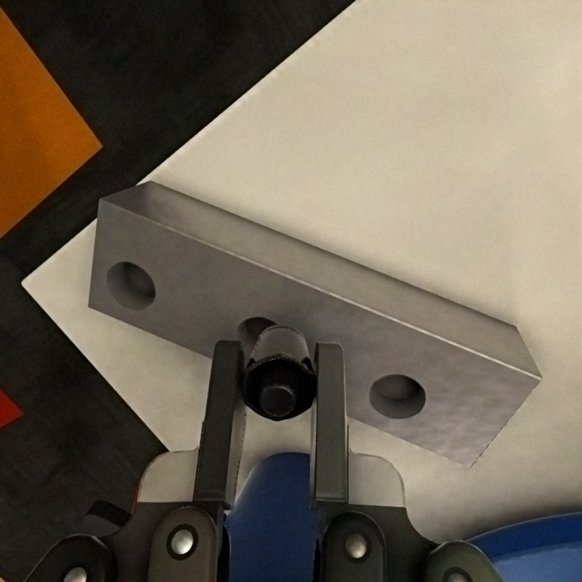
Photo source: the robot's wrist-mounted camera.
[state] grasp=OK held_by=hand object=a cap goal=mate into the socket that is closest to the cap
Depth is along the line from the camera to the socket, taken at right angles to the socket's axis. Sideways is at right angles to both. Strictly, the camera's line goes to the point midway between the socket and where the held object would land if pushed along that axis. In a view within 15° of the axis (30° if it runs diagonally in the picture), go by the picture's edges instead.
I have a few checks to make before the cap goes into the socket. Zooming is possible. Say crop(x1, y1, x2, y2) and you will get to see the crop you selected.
crop(170, 240, 370, 440)
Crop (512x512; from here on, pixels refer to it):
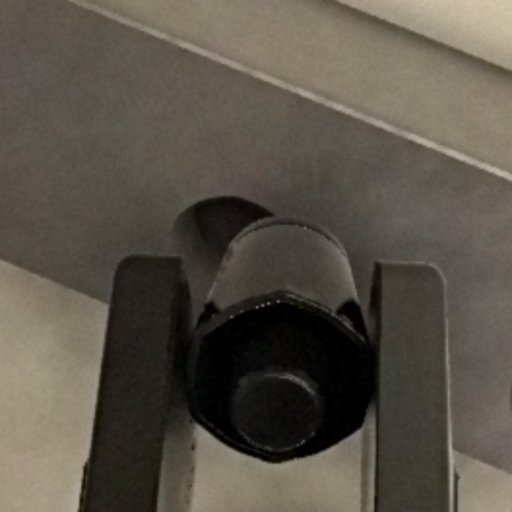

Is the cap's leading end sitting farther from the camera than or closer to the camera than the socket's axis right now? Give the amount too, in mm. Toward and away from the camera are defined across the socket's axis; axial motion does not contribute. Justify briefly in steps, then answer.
Leading end at [286, 273], socket at [234, 257]
Gap along the axis ≈ 11.2 mm
Pushed straight in, it lands at [307, 225]
Its miss has a component of 61.8 px closer to the camera
Scale that way ≈ 6.55 px/mm
Offset = 61.8 / 6.55 = 9.4 mm
Answer: 9.4 mm closer

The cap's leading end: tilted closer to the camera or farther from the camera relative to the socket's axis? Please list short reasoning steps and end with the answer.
Leading end at [286, 273]
20 mm back along its center line: [279, 366]
If it were straight, that would be at [237, 380]
The difference has a component of 28.1 px closer to the camera
At about 7.88 px/mm, that's 28.1 / 7.88 = 3.6 mm
Its rear end leans asin(3.6 / 20) = 10° that way, so its leading end points farther from the camera
Answer: farther

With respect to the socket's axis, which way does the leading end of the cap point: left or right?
left

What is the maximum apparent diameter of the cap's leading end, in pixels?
130

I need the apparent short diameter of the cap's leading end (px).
116

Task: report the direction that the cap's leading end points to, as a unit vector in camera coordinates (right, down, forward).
[0.01, -0.33, 0.94]
